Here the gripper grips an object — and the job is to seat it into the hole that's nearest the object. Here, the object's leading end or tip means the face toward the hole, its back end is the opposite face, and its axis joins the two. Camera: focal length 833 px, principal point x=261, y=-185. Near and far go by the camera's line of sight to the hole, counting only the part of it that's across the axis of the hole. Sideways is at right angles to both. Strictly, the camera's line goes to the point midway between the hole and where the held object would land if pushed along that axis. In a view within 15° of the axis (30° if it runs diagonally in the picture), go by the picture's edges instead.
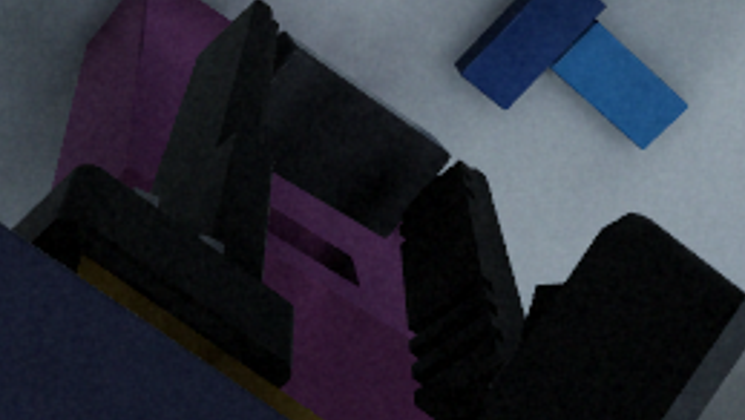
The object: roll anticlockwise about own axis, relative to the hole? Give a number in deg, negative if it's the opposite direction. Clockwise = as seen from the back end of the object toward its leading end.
13
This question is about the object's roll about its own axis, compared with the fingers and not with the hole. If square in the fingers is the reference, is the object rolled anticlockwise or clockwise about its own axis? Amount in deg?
Anticlockwise, 15°
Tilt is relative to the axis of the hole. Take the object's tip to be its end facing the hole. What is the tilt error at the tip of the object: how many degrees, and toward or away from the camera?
9° toward the camera
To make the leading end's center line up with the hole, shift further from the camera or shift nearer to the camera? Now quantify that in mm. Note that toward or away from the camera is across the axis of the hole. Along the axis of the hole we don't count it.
Further, 15.1 mm
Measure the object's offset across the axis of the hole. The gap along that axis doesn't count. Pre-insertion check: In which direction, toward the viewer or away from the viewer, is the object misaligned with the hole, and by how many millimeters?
Toward the viewer, 15.1 mm
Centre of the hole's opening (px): x=268, y=217
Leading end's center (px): x=300, y=182
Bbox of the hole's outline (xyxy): [175, 146, 360, 288]
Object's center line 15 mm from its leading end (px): x=355, y=115
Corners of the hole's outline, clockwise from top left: x=176, y=146, x=352, y=257, x=360, y=288, x=175, y=174
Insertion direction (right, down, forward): [-0.61, 0.78, 0.12]
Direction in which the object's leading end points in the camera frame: [-0.64, 0.77, -0.04]
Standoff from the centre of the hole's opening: 16.2 mm
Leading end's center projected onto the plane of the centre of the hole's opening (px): x=244, y=249
